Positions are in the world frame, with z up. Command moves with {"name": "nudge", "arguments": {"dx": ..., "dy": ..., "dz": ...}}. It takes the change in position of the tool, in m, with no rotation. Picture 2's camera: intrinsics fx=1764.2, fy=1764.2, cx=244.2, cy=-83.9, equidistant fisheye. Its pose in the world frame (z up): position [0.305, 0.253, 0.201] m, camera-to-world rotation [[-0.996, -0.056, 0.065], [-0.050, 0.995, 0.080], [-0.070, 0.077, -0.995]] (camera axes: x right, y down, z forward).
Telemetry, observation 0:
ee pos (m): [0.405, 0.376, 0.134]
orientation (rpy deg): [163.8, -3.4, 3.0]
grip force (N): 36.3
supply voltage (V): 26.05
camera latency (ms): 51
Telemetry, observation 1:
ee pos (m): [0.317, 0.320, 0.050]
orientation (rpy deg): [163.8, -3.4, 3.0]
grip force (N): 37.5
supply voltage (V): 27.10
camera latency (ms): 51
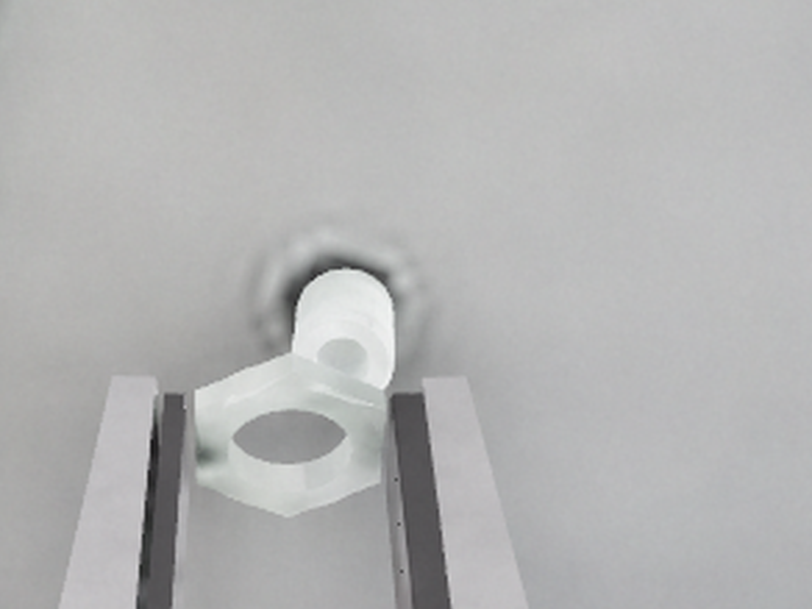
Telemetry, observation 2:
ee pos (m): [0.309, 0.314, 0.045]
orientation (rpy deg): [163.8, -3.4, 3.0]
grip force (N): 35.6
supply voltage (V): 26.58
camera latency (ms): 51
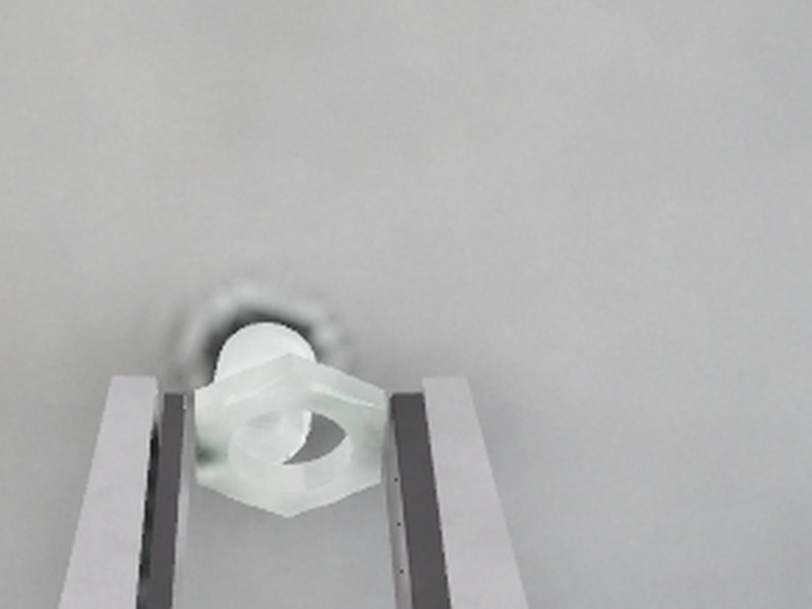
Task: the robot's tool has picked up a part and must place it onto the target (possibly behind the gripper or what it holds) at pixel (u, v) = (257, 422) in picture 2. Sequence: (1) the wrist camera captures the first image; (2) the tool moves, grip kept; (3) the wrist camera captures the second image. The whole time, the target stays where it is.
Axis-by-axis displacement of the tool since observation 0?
[-0.096, -0.062, -0.089]

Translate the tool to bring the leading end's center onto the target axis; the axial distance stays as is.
{"name": "nudge", "arguments": {"dx": 0.004, "dy": 0.008, "dz": 0.000}}

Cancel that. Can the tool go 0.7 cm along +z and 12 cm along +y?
{"name": "nudge", "arguments": {"dx": 0.000, "dy": 0.120, "dz": 0.007}}
